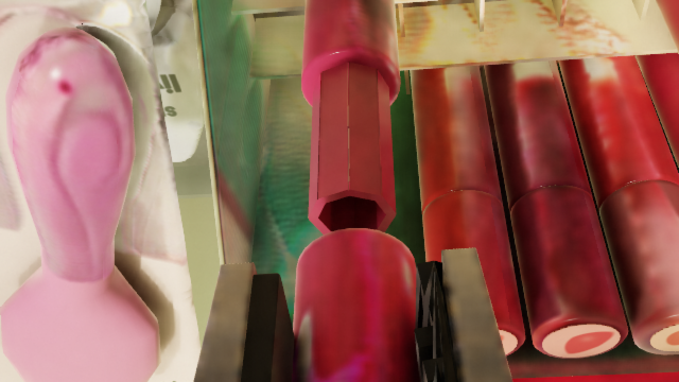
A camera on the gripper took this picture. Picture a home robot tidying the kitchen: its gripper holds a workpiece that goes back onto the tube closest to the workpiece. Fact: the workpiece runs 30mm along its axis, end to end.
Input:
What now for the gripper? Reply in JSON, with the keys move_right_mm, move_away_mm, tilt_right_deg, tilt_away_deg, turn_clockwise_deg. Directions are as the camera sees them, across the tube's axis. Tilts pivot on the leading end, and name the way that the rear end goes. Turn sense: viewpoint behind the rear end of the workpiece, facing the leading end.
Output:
{"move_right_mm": -0.5, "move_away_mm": -2.1, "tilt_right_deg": -1, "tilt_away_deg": 12, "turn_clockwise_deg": 0}
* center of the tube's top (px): [351, 216]
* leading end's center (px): [356, 268]
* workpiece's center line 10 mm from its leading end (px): [357, 324]
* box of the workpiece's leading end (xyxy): [296, 226, 415, 307]
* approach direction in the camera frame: [0.00, -0.79, 0.61]
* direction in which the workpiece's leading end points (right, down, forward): [0.00, -0.65, 0.76]
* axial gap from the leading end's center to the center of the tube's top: 7.7 mm
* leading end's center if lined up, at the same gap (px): [352, 261]
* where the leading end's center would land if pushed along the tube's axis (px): [355, 224]
